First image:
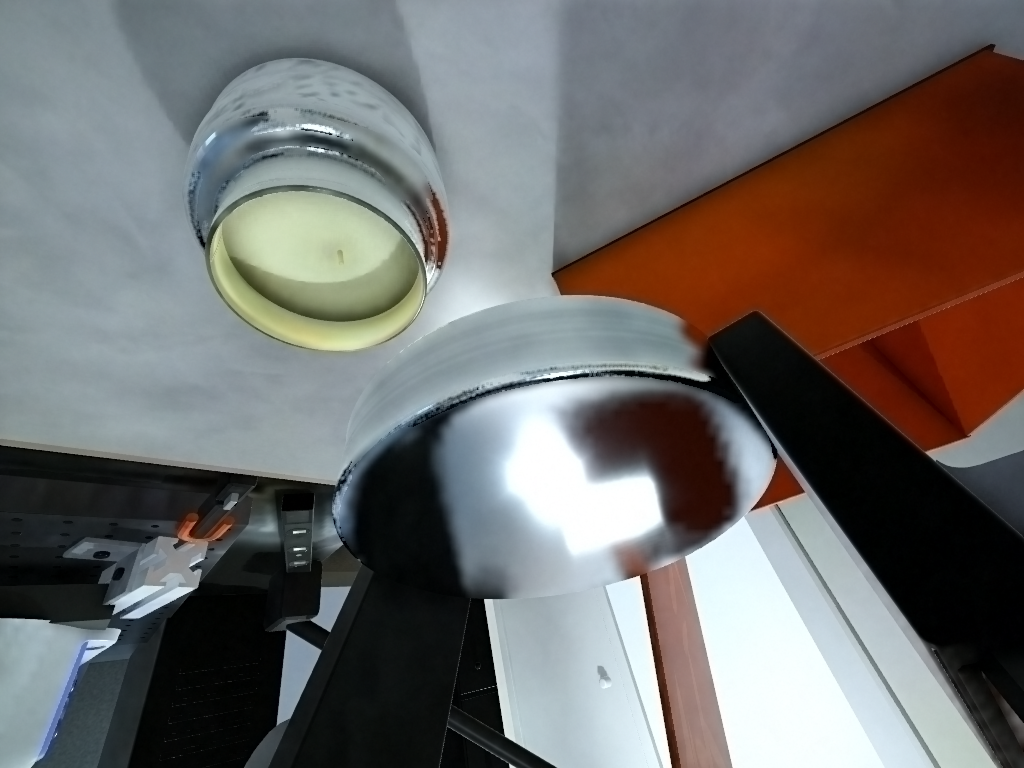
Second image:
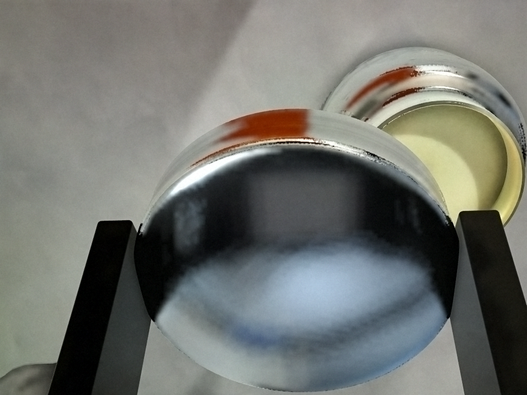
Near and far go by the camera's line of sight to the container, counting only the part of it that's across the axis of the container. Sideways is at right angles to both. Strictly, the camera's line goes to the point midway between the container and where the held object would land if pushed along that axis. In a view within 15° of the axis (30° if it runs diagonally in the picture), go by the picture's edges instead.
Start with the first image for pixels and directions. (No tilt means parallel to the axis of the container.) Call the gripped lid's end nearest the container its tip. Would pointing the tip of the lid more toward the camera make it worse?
No

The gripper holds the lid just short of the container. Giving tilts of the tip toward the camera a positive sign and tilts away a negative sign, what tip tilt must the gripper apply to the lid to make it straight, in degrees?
+7°

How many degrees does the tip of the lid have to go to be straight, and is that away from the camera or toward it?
7°, toward the camera

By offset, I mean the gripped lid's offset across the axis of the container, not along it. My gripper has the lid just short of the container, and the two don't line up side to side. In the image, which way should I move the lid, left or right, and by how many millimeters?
Left, 43 mm

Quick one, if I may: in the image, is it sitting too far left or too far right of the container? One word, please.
right

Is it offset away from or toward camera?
Toward

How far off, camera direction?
23 mm too close to the camera.

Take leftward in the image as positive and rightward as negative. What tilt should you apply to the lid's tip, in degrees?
7°
